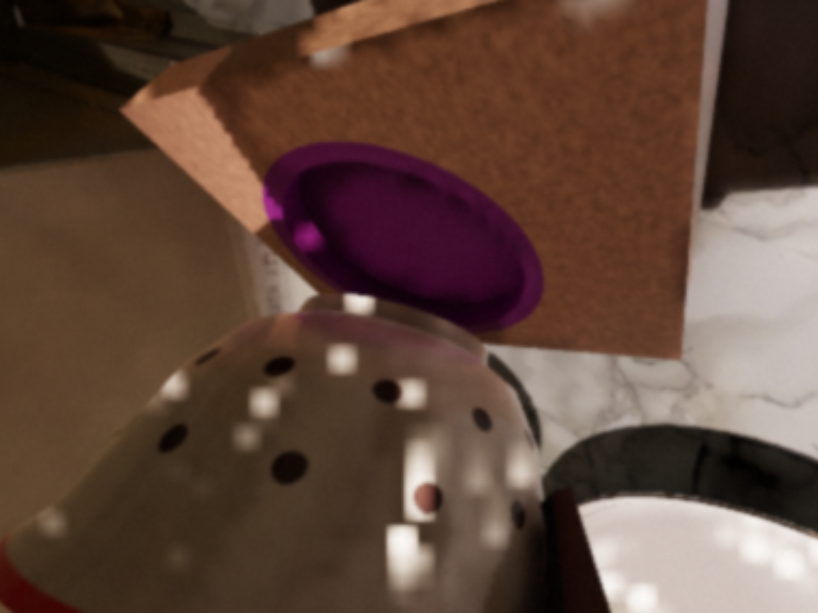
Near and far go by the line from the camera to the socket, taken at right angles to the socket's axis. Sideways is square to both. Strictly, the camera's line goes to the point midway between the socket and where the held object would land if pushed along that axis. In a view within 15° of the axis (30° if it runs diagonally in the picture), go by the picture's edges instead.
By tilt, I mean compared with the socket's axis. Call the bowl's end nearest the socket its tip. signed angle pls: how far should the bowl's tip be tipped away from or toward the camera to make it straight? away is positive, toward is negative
+6°
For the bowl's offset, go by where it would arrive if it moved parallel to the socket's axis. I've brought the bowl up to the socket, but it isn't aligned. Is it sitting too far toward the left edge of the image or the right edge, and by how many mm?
The right edge, 6.8 mm
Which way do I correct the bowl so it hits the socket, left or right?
left
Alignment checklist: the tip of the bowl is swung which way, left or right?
left
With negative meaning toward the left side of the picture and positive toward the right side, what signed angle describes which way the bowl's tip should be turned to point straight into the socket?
+5°
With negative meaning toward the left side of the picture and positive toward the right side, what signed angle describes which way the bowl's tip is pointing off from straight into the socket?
-5°
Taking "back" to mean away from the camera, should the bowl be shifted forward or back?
forward
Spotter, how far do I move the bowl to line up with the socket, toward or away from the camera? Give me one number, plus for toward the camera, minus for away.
+4.2 mm
